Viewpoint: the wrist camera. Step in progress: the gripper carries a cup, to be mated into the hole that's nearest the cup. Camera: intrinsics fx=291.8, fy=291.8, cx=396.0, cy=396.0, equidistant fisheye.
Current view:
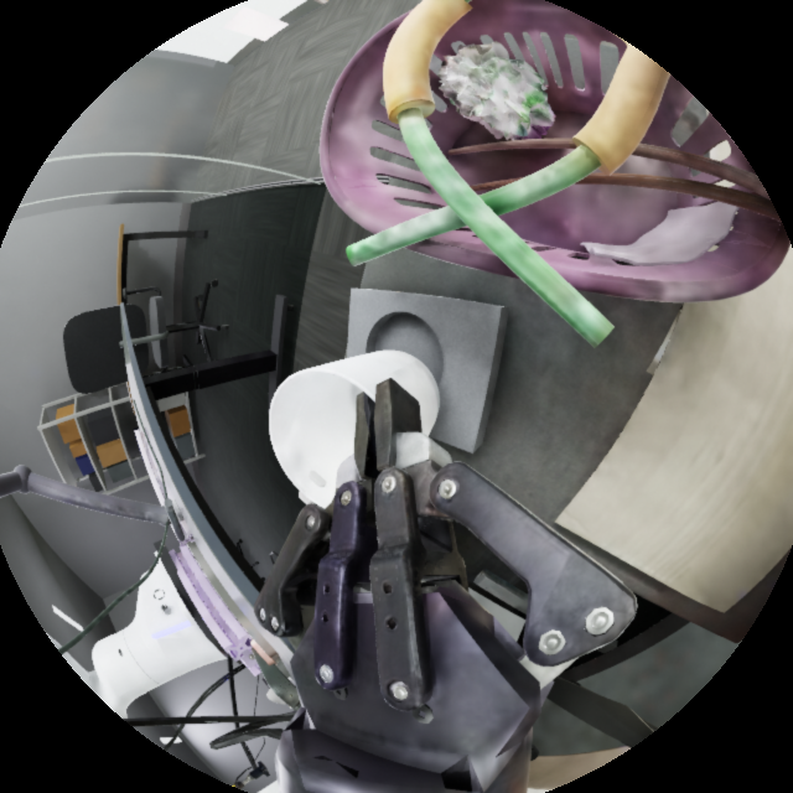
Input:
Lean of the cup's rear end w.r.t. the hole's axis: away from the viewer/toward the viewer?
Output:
Toward
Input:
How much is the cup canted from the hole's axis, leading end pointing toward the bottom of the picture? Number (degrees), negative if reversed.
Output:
-6
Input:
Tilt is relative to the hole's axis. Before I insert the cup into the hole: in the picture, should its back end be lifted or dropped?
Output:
Lifted
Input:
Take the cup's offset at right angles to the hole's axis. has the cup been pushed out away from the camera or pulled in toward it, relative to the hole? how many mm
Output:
pushed out away from the camera, 6 mm
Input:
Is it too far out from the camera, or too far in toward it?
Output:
Too far out from the camera, 6 mm.
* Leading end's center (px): [394, 396]
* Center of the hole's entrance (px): [401, 358]
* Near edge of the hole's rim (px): [441, 343]
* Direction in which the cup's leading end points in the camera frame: [0.34, -0.28, 0.90]
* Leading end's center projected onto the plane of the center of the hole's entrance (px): [405, 391]
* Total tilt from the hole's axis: 15°
